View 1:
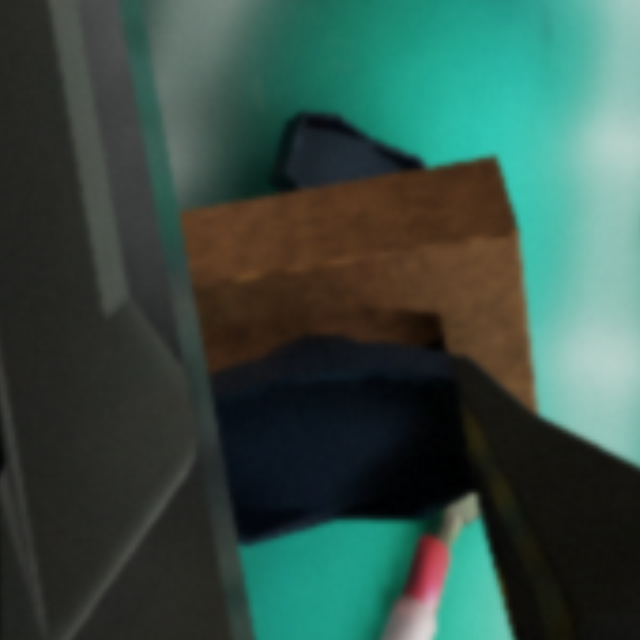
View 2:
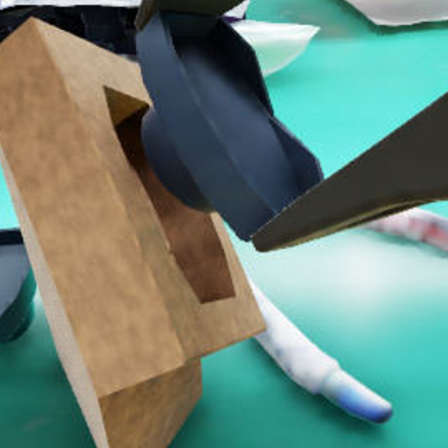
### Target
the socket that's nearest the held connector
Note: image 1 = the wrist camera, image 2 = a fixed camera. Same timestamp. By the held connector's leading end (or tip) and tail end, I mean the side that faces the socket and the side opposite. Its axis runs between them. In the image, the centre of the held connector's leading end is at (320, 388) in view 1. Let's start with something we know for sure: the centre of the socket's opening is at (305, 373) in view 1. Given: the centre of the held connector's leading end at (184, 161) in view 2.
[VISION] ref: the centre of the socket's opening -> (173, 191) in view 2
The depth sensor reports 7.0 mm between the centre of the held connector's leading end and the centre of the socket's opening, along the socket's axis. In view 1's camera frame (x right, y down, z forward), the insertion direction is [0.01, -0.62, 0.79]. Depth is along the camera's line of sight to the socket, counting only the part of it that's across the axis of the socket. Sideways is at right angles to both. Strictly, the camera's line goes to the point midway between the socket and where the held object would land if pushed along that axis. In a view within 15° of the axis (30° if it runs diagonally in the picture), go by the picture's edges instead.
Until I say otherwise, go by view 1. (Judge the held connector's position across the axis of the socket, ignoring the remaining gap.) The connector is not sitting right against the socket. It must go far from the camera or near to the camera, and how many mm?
Far from the camera, by 4 mm.
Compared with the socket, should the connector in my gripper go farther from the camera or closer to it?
It should go farther from the camera.
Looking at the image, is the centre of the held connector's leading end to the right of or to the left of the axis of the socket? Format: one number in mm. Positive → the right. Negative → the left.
3
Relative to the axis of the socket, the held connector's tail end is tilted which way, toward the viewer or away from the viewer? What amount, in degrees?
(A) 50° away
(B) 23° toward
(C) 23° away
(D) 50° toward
B
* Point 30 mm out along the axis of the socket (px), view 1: (307, 514)
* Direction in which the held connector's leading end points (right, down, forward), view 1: [0.08, -0.26, 0.96]
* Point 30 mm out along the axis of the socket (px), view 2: (281, 128)
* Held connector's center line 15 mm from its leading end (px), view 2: (223, 125)
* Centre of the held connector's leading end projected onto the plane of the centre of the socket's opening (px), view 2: (160, 176)
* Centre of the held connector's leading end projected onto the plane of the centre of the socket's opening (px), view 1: (319, 359)
